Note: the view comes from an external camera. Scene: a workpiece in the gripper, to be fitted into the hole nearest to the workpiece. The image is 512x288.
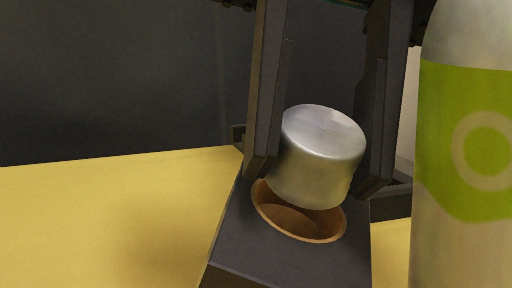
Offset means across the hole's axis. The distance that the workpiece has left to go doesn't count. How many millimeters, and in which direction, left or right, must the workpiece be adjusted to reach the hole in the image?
2.0 mm, right
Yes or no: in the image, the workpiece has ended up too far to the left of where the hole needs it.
Yes
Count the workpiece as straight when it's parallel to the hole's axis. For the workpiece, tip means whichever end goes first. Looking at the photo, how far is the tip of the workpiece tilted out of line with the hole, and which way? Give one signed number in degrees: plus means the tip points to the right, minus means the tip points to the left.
4°
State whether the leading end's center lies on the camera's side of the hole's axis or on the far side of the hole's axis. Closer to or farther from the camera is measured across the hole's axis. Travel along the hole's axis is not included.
Camera's side
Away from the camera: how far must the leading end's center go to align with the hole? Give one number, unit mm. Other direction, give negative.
2.0
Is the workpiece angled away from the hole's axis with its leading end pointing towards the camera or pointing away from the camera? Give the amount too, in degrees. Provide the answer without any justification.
6 deg away
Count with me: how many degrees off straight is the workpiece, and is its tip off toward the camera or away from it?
6 degrees, away from the camera.
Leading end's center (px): (304, 181)
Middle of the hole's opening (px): (299, 206)
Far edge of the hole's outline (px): (309, 183)
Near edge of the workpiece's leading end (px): (292, 207)
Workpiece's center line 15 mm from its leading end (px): (317, 147)
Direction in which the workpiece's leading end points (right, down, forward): [-0.22, 0.78, 0.58]
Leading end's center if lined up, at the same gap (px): (311, 181)
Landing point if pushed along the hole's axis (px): (292, 206)
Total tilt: 8 deg
